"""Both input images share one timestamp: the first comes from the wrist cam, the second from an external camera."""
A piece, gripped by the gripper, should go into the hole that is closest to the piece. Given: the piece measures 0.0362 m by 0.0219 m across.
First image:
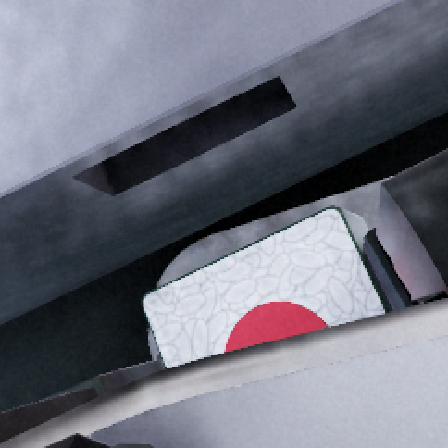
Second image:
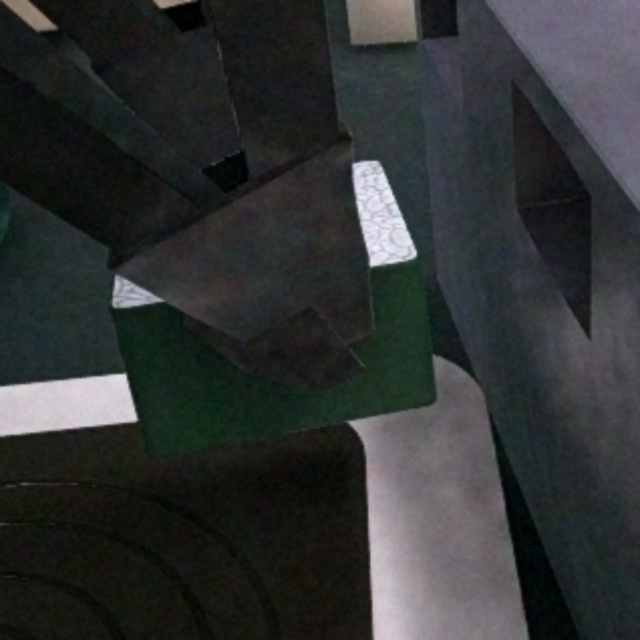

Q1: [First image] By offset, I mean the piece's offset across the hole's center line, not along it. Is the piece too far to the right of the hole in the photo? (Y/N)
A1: Y
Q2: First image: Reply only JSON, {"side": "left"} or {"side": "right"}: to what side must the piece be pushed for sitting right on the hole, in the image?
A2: {"side": "left"}
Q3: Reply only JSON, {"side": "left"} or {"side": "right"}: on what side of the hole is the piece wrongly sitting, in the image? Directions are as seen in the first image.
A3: {"side": "right"}
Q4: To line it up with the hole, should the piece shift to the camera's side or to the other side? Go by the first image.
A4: the camera's side
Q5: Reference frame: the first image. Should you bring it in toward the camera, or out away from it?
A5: In toward the camera
